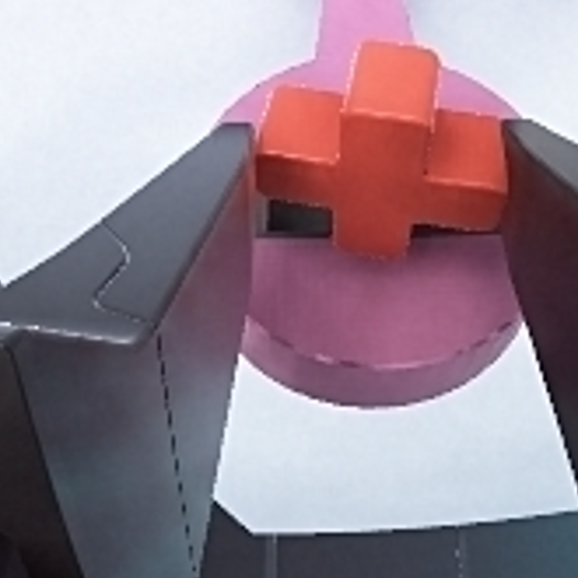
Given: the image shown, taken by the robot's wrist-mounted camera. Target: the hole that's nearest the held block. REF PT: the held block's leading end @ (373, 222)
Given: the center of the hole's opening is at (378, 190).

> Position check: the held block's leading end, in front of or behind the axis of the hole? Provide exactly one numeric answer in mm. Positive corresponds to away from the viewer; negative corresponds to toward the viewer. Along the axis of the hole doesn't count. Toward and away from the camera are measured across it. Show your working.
Leading end at (373, 222), hole at (378, 190)
Gap along the axis ≈ 4.4 mm
Pushed straight in, it lands at (371, 237)
Its miss has a component of 47.6 px toward the viewer
Scale that way ≈ 5.41 px/mm
Offset = 47.6 / 5.41 = 8.8 mm
Answer: -8.8

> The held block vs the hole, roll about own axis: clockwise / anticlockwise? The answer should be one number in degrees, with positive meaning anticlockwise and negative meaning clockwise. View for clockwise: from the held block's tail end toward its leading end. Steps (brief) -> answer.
Across its leading end, its midline runs from (339, 216) to (407, 227)
Matched to the hole, that would run from (338, 222) to (407, 221)
So it's rolled about 12° clockwise
Answer: -12

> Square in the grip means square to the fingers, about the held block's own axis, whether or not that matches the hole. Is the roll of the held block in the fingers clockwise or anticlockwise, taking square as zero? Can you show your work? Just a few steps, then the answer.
Across its leading end, its midline runs from (339, 216) to (407, 227)
Square in the fingers, that would run from (338, 222) to (407, 221)
So it's rolled about 12° clockwise
Answer: Clockwise

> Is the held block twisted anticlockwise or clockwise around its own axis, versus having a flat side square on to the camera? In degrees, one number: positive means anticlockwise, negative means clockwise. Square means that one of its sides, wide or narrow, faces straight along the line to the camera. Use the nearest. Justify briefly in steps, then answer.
Across its leading end, its midline runs from (339, 216) to (407, 227)
Square to the camera, that would run from (339, 217) to (407, 227)
So it's rolled about 1° clockwise
Answer: -1

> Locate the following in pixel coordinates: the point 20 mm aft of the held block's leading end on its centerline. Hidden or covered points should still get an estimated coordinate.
(385, 143)

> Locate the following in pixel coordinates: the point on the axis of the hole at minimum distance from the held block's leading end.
(380, 174)

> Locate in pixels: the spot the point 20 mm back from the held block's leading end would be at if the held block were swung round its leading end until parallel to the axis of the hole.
(384, 142)

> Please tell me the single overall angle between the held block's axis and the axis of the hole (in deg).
0
